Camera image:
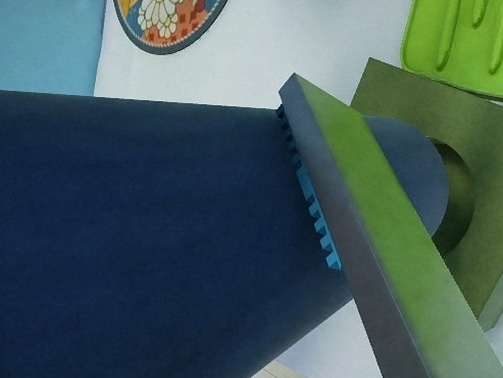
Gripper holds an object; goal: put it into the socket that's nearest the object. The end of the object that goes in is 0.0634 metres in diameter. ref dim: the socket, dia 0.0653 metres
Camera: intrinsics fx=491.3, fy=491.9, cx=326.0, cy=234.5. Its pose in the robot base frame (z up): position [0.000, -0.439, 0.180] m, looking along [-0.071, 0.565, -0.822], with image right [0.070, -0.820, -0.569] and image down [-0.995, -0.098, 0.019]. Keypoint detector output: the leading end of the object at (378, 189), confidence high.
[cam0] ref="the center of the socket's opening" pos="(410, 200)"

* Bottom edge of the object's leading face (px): (374, 256)
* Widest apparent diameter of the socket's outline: 130 px
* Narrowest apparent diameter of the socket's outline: 118 px
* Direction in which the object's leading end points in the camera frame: [0.44, -0.19, 0.88]
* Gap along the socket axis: 34.2 mm
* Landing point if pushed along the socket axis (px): (411, 193)
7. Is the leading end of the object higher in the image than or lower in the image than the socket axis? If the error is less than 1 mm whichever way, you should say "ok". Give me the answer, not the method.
Higher
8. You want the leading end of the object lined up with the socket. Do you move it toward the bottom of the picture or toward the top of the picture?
Down
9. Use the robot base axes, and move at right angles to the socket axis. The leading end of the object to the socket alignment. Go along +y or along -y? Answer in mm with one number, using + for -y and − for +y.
0.1
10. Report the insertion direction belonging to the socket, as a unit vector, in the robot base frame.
[0.00, 0.00, -1.00]
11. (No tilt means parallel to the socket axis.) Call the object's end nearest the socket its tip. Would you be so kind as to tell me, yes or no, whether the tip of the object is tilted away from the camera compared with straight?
Yes
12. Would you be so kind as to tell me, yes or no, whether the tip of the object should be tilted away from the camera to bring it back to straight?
No
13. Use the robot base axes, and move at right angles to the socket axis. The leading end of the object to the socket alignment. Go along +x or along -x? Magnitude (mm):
-x, 3.7 mm
